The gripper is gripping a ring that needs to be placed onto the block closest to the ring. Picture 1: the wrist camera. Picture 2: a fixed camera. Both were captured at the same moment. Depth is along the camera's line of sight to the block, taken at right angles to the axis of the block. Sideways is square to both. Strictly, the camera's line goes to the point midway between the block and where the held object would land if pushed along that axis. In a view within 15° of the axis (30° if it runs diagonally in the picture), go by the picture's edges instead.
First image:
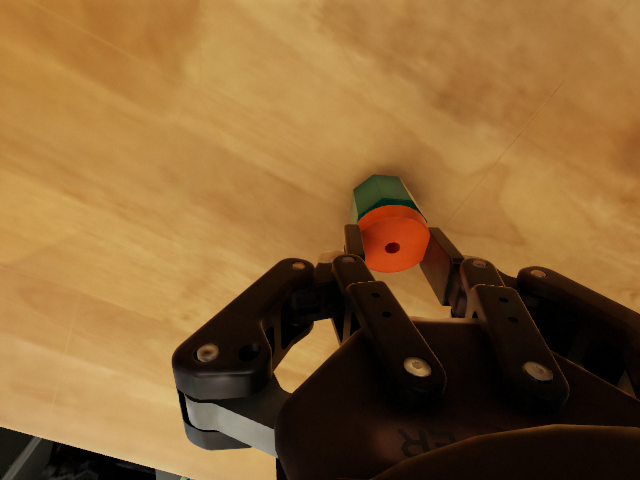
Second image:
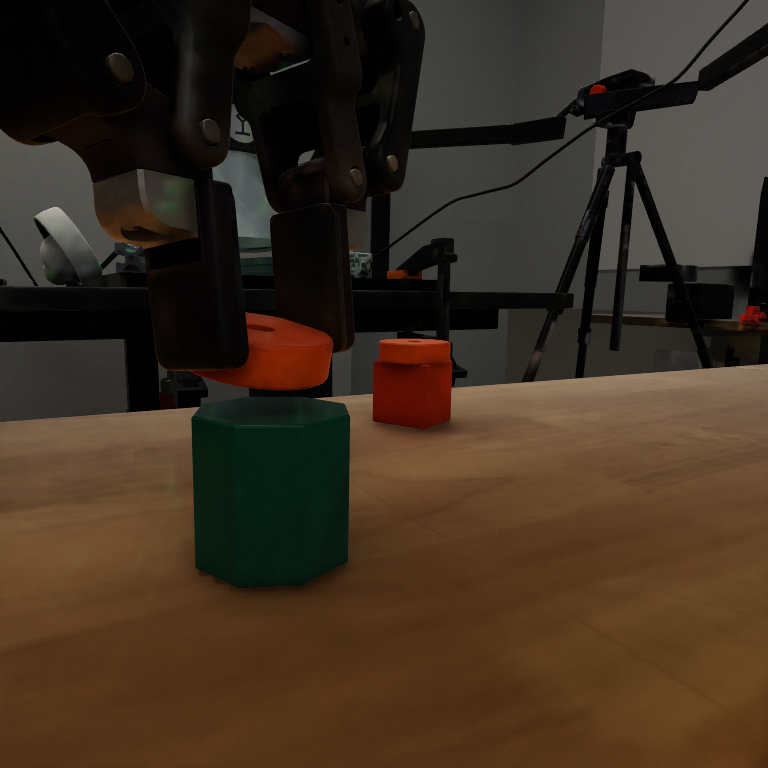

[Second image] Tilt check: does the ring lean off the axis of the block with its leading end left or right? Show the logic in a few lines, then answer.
Leading end at (253, 366)
10 mm back along its center line: (258, 327)
If it were straight, that would be at (252, 326)
The difference has a component of 5.9 px right
At about 4.21 px/mm, that's 5.9 / 4.21 = 1.4 mm
Its back end leans asin(1.4 / 10) = 8° that way, so its leading end points left
Answer: left
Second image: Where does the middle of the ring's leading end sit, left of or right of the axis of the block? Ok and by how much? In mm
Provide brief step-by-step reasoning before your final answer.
Leading end at (253, 366), block at (272, 409)
Gap along the axis ≈ 10.4 mm
Pushed straight on, it lands at (253, 408)
Its miss has a component of 18.9 px left
Scale that way ≈ 4.1 px/mm
Offset = 18.9 / 4.1 = 4.6 mm
Answer: 4.6 mm left
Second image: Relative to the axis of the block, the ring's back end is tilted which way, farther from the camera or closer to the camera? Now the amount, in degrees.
8 degrees closer
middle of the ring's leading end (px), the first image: (389, 234)
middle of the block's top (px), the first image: (389, 231)
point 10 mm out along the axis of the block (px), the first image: (393, 240)
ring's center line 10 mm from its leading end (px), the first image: (392, 247)
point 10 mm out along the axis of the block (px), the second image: (272, 369)
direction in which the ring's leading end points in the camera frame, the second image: [-0.19, 0.95, 0.26]
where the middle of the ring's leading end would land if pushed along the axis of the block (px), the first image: (386, 224)
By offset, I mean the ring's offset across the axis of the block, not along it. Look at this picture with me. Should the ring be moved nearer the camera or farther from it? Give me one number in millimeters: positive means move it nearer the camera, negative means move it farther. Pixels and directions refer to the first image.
-4.7 mm
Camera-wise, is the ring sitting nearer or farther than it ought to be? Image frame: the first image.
nearer
